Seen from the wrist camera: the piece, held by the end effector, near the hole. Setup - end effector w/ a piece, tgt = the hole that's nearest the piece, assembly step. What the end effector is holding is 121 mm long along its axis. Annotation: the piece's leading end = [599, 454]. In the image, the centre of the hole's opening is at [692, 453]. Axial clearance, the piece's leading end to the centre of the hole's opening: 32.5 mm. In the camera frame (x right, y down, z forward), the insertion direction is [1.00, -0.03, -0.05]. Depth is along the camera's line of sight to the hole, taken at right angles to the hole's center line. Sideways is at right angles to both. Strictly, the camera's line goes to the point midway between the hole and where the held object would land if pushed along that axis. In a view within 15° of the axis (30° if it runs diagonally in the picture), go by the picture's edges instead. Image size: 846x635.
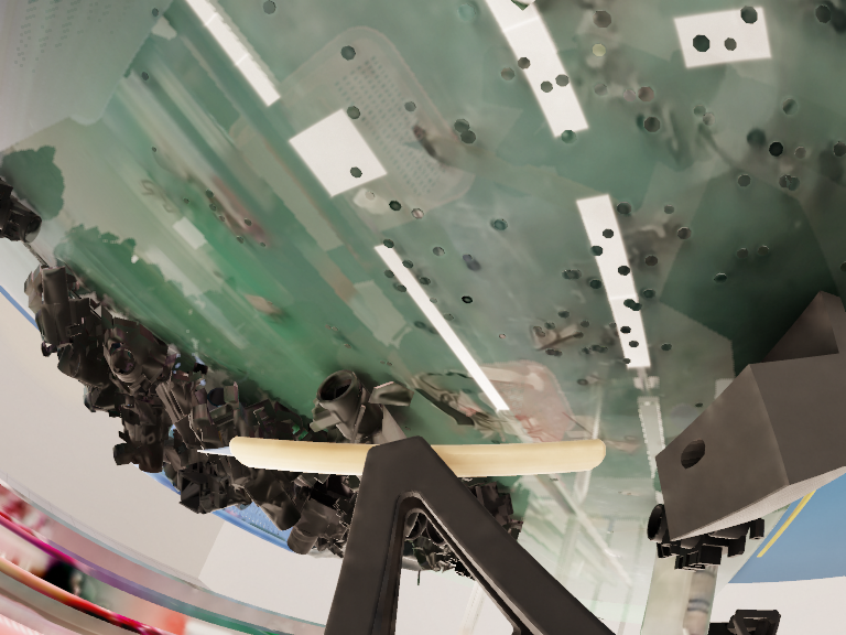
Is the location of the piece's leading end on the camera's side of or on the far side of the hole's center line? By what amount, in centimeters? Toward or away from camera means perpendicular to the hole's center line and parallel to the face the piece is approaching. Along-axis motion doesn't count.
Camera's side, 0.2 cm
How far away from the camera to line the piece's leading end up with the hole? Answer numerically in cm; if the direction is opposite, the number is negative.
+0.2
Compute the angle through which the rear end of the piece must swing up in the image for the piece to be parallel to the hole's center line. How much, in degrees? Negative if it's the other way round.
-1
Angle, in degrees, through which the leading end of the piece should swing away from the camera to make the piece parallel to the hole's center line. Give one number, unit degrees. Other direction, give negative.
0
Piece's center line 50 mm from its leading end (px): [418, 461]
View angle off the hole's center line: 58 degrees
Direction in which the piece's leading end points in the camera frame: [1.00, -0.02, -0.06]
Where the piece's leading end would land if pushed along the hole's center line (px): [695, 442]
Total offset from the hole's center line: 0.4 cm
